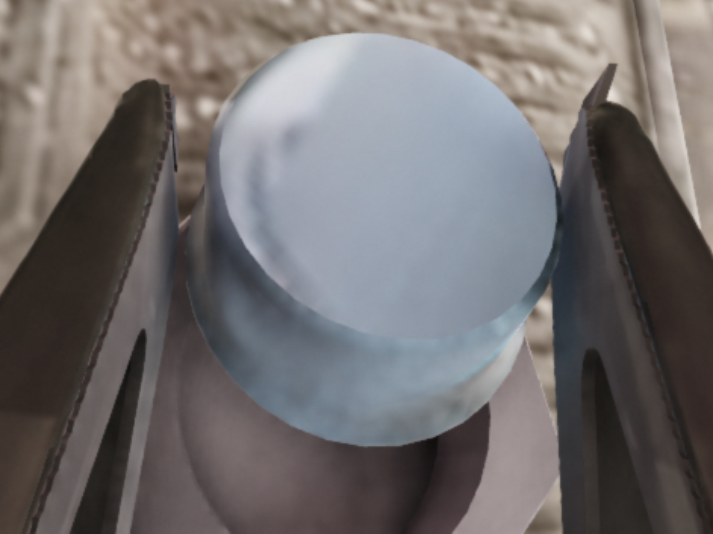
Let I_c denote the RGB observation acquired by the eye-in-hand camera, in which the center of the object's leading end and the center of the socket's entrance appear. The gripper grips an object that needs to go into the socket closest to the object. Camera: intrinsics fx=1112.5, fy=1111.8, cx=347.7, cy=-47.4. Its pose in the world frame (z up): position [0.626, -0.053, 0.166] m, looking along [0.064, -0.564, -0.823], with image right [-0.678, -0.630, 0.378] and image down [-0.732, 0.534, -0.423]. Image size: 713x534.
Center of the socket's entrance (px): [340, 395]
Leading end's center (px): [357, 269]
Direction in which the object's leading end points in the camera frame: [-0.19, 0.63, 0.76]
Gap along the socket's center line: 14 mm
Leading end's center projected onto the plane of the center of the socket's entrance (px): [309, 292]
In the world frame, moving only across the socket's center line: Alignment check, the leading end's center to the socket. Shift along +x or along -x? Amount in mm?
10 mm -x
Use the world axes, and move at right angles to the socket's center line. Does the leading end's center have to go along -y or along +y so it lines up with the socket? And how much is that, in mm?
5 mm +y
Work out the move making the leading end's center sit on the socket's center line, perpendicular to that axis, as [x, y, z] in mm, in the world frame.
[-9.8, 5.0, 0.0]
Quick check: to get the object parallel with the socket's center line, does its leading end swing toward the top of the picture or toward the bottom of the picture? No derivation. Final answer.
Up
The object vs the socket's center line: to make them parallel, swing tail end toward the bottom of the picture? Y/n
Yes
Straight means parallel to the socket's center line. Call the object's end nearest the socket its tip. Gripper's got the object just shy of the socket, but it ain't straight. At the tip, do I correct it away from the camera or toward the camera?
Toward
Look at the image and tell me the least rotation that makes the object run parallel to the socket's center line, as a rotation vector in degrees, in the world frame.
[-1, -16, 0]
